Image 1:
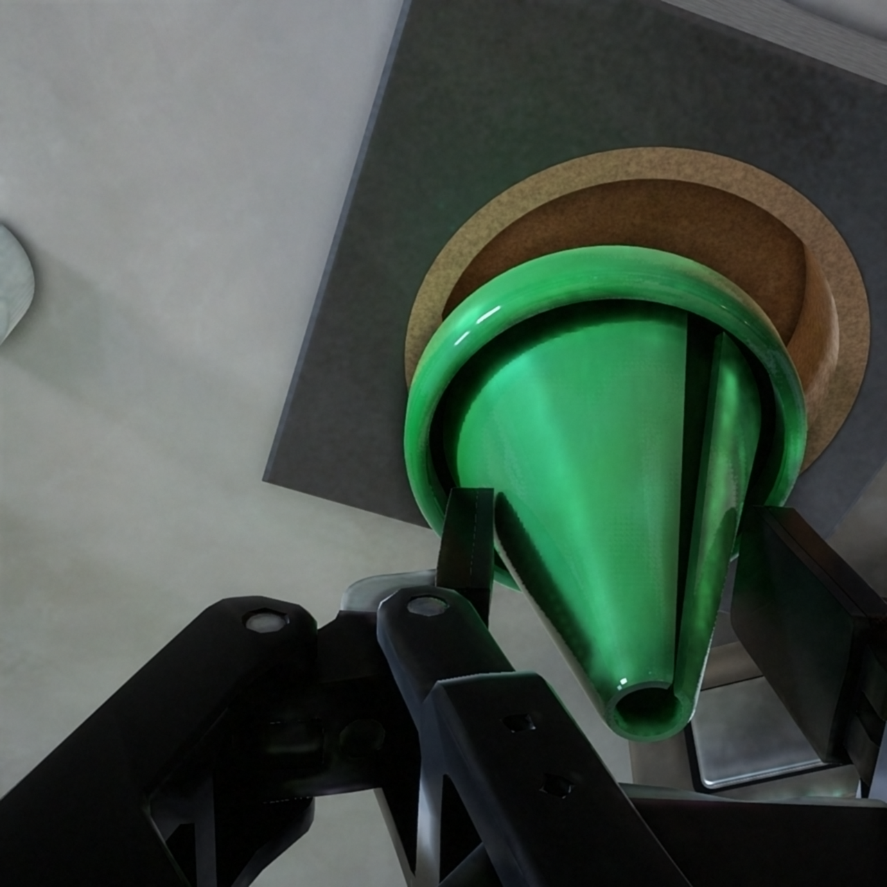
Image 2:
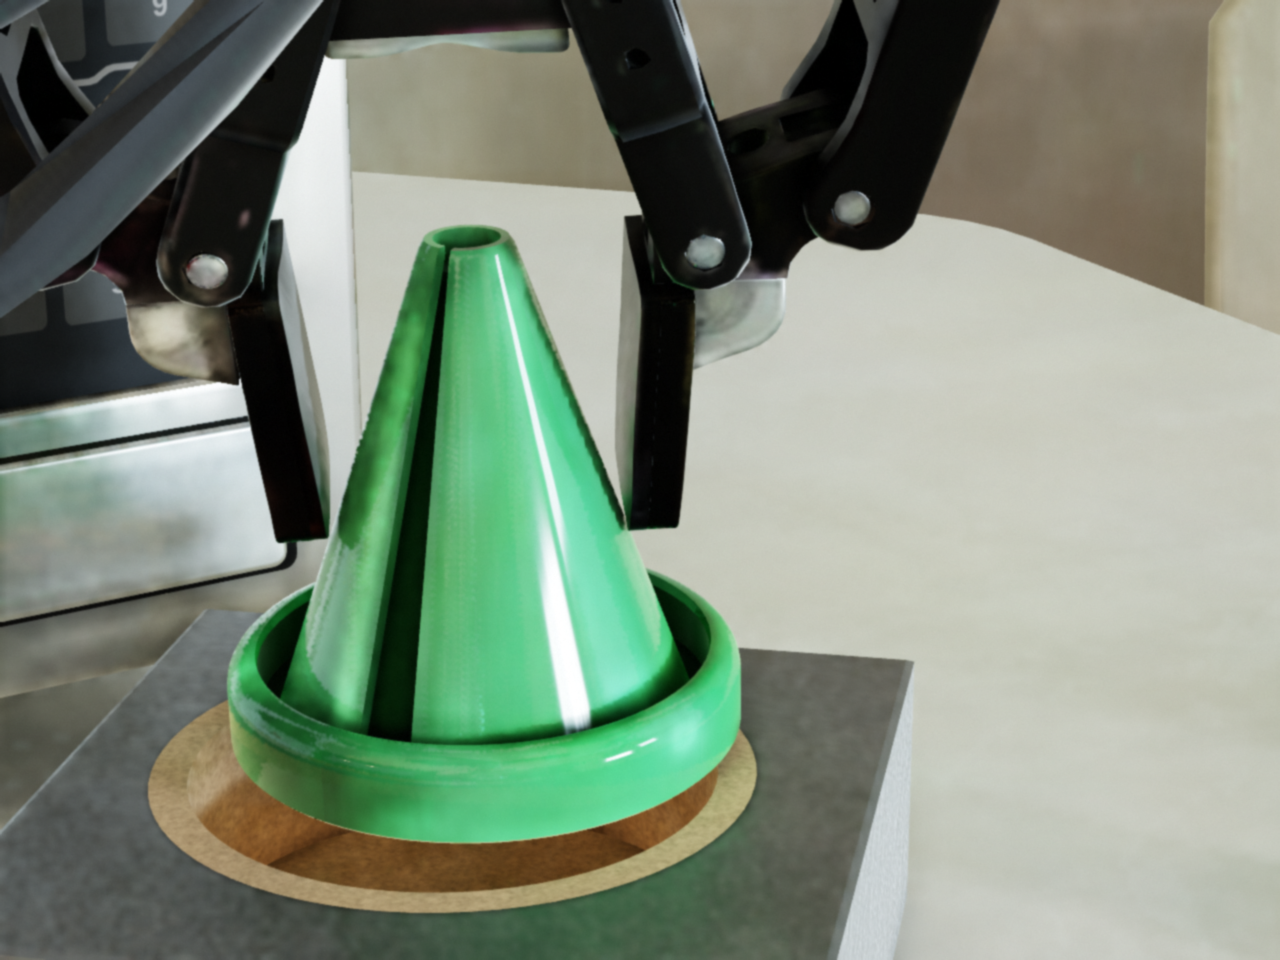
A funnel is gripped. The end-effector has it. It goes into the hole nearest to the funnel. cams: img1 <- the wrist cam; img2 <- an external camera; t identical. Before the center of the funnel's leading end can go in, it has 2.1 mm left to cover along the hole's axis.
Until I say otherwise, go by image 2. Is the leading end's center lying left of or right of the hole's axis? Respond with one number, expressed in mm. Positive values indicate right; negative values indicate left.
4.6

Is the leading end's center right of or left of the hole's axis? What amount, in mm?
Right, 4.6 mm
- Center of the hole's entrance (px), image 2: (454, 767)

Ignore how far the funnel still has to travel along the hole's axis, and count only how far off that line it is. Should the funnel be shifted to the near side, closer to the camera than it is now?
Yes

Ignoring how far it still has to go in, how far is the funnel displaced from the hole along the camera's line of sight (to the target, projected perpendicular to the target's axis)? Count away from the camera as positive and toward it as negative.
+11.0 mm
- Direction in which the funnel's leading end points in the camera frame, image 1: [0.03, -0.55, 0.84]
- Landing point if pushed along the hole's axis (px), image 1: (597, 417)
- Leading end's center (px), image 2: (487, 718)
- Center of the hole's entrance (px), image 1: (632, 368)
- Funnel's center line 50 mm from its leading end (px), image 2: (472, 376)
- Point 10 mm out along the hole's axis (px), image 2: (452, 699)
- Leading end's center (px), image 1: (598, 424)
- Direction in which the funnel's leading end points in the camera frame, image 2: [0.02, 0.93, 0.38]
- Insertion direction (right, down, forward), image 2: [0.00, 0.94, 0.33]
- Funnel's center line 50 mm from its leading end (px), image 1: (630, 611)
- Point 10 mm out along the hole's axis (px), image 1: (638, 400)

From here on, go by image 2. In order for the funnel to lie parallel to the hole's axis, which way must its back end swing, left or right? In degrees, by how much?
Right, 1°

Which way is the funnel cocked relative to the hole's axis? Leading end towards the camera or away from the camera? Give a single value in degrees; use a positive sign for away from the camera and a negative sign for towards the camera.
3

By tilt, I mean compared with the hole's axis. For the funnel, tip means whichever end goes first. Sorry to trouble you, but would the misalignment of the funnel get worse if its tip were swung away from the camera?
Yes
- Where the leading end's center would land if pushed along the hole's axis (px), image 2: (487, 732)
